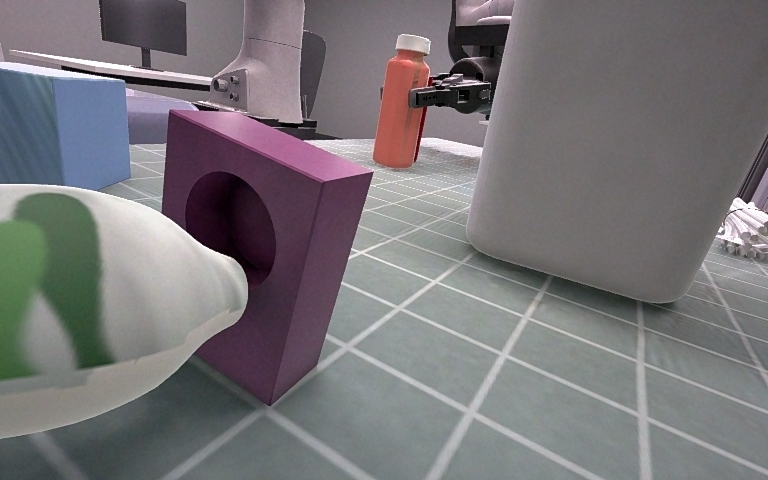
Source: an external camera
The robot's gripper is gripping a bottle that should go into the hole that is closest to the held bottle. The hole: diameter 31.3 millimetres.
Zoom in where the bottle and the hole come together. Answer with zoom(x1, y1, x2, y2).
zoom(0, 40, 440, 480)
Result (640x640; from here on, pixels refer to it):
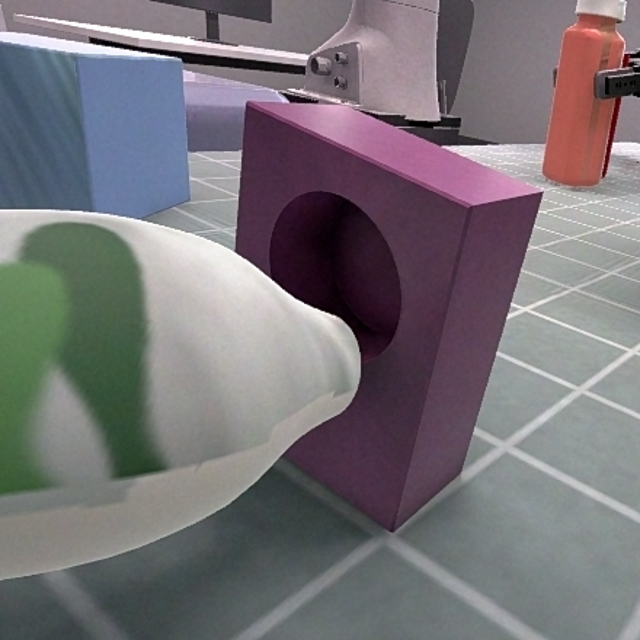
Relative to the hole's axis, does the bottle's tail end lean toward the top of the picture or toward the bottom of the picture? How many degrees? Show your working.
Leading end at (328, 365)
30 mm back along its center line: (121, 380)
If it were straight, that would be at (133, 453)
The difference has a component of 72.7 px toward the top of the picture
At about 8.32 px/mm, that's 72.7 / 8.32 = 8.7 mm
Its tail end leans asin(8.7 / 30) = 17° that way, so its leading end points toward the bottom of the picture
Answer: 17° up
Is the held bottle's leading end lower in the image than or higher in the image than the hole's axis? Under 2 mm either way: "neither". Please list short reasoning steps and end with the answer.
Leading end at (328, 365), hole at (331, 280)
Gap along the axis ≈ 7.6 mm
Pushed straight in, it lands at (361, 350)
Its miss has a component of 75.5 px toward the bottom of the picture
Scale that way ≈ 5.68 px/mm
Offset = 75.5 / 5.68 = 13.3 mm
Answer: Lower
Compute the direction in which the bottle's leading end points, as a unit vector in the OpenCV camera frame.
[0.48, 0.05, 0.88]
